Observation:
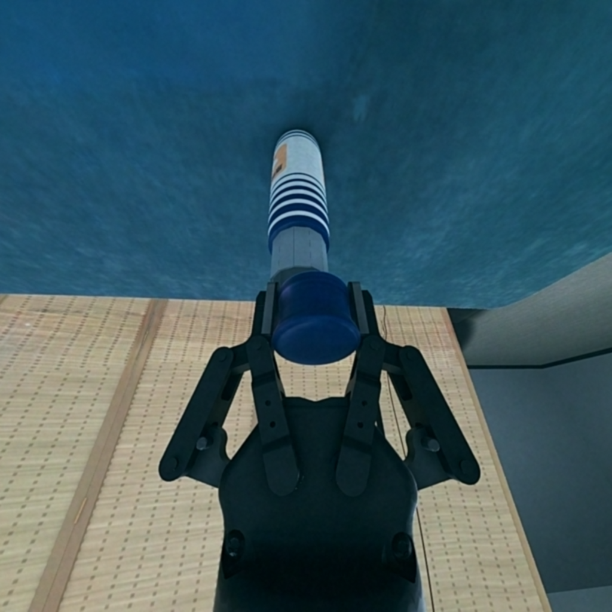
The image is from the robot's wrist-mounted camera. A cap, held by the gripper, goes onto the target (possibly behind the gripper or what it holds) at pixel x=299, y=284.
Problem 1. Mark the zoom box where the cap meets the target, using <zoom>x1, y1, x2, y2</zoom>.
<zoom>260, 240, 390, 370</zoom>
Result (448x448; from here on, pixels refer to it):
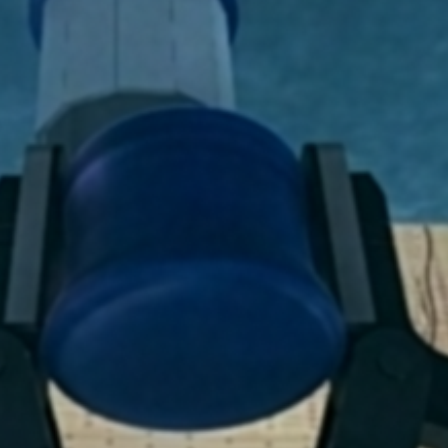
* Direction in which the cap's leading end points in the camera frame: [-0.02, -0.75, 0.66]
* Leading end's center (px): (183, 199)
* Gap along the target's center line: 9.5 mm
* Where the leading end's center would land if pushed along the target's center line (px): (181, 159)
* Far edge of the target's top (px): (140, 207)
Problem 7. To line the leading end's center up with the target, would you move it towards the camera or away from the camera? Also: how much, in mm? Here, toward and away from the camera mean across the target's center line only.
Towards, 2.3 mm
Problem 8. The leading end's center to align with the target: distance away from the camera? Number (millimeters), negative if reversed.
-2.3
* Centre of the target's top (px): (136, 154)
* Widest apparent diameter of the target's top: 203 px
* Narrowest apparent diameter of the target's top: 119 px
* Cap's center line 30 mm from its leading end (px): (191, 328)
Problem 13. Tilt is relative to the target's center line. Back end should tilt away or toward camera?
away
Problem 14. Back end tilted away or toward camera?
toward
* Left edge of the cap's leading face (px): (63, 203)
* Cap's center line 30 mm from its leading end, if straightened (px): (191, 344)
